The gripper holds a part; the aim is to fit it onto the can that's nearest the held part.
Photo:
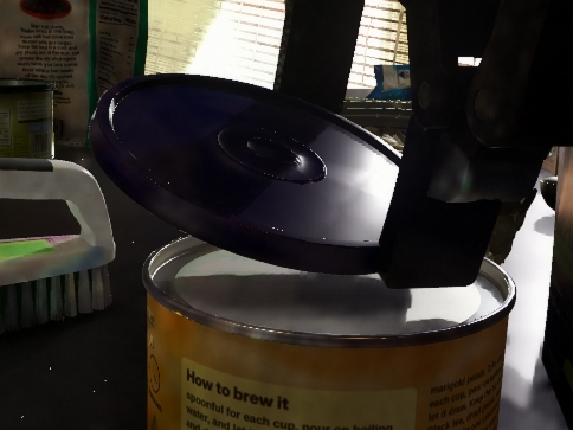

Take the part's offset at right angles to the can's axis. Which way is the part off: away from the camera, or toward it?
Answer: away

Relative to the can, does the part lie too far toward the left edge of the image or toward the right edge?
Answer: It lies too far toward the left edge.

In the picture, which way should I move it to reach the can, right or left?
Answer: right

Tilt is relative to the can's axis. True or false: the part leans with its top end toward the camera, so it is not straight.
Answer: True

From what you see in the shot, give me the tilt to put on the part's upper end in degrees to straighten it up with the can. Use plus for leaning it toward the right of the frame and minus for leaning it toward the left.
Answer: -16°

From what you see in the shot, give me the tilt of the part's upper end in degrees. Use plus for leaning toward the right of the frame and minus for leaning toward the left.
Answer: 16°

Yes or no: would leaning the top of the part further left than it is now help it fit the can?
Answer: yes
